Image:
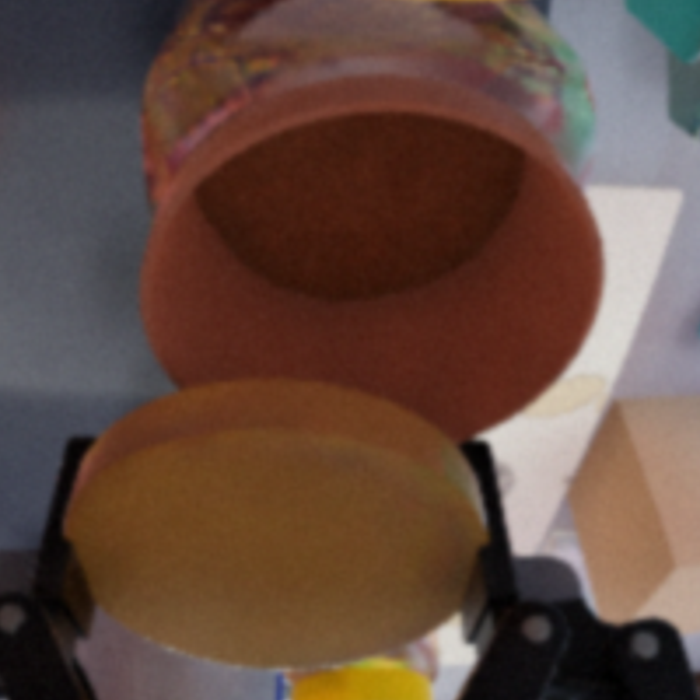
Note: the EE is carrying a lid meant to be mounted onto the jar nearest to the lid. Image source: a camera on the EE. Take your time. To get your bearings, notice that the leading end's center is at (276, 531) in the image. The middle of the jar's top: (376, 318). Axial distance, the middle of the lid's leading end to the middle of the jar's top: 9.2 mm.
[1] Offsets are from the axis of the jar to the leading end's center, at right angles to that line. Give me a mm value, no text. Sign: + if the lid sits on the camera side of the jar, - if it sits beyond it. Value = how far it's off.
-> -47.4
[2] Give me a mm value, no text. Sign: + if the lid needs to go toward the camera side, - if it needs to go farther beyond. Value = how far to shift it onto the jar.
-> 47.4
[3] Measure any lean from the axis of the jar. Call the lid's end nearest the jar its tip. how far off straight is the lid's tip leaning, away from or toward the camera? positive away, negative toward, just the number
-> +7°
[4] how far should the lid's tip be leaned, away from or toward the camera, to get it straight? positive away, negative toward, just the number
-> -7°
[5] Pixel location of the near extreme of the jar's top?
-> (384, 99)
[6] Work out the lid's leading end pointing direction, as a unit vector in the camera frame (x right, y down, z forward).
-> [0.01, -0.47, 0.88]
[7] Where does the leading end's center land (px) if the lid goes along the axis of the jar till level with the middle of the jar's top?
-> (278, 493)
